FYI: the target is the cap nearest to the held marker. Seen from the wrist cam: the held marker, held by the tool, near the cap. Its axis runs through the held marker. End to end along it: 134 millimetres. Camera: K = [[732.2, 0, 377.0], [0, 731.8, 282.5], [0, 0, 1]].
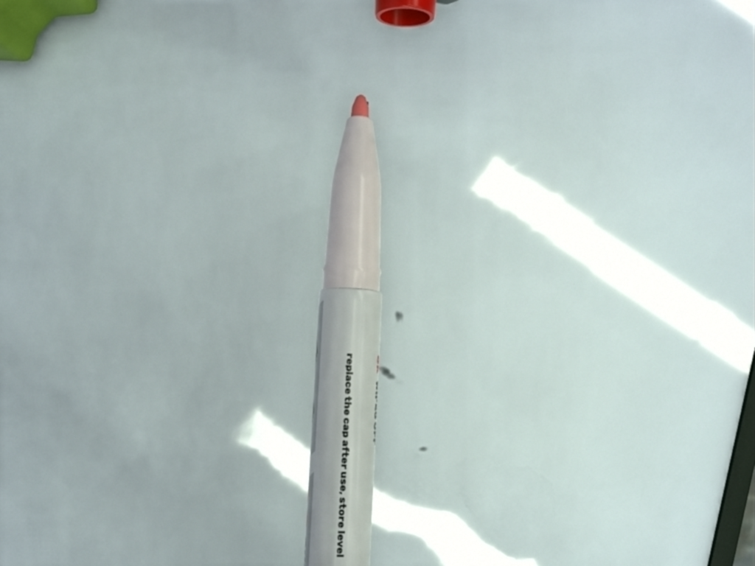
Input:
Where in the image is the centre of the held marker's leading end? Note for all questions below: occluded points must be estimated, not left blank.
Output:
(361, 95)
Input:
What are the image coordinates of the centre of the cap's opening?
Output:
(404, 17)
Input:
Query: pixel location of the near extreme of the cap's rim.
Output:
(405, 8)
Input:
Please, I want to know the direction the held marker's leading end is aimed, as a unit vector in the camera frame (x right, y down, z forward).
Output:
[0.05, -0.99, 0.12]
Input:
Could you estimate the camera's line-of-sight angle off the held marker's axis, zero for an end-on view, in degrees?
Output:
68.9°
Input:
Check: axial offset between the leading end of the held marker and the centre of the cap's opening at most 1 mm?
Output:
no
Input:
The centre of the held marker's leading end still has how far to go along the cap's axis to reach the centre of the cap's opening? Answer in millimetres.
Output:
15.3 mm
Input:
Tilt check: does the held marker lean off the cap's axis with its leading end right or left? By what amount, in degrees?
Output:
right, 0.9°
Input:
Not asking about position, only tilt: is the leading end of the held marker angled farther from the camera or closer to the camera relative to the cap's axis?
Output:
farther
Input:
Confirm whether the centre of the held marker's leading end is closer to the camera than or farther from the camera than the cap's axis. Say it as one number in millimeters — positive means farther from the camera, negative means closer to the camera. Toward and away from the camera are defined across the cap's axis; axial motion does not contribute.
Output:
-6.5
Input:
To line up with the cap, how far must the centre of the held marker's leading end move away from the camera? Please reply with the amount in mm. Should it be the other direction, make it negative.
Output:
6.5
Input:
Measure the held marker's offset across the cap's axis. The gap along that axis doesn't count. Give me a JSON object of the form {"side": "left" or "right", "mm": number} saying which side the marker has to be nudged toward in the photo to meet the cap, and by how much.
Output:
{"side": "right", "mm": 7.0}
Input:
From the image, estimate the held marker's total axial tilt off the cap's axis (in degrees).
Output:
8.0°
